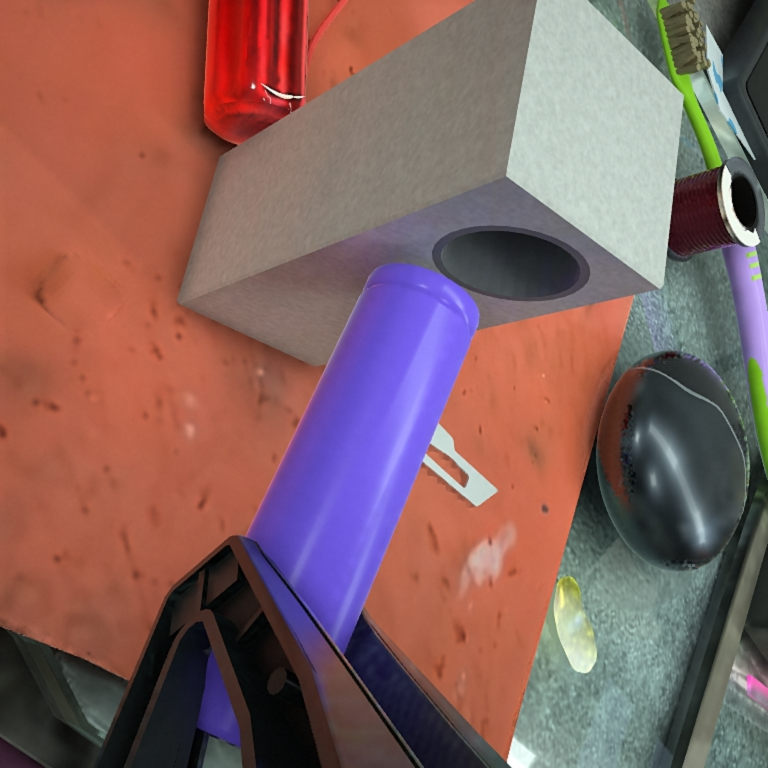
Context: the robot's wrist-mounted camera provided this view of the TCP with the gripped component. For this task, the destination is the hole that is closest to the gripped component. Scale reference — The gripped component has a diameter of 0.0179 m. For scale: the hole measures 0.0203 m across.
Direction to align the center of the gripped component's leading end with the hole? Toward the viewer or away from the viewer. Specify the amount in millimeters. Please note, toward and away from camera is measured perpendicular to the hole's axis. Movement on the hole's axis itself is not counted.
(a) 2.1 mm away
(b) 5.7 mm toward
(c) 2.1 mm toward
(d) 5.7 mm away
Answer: b
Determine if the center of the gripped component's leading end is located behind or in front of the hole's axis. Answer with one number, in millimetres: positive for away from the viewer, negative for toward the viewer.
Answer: +5.7
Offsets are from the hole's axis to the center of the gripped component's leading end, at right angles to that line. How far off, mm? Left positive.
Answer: 11.4 mm
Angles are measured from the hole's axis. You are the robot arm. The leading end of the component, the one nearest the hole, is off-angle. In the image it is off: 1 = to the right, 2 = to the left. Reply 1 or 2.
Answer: 1
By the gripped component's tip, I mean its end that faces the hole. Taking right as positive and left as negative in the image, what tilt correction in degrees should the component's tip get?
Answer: -11°
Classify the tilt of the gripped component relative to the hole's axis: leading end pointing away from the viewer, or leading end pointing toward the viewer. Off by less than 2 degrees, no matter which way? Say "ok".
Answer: Away
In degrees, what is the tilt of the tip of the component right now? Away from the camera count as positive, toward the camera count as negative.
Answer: +5°
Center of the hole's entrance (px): (509, 266)
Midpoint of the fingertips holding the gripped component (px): (272, 606)
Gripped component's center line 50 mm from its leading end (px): (288, 606)
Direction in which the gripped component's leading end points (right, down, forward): [0.38, -0.85, 0.38]
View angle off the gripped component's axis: 62 degrees
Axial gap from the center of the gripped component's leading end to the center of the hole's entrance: 4.3 mm
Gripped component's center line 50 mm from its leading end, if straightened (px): (358, 631)
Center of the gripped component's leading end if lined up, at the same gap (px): (505, 292)
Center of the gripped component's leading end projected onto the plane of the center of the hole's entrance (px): (431, 270)
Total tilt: 12 degrees
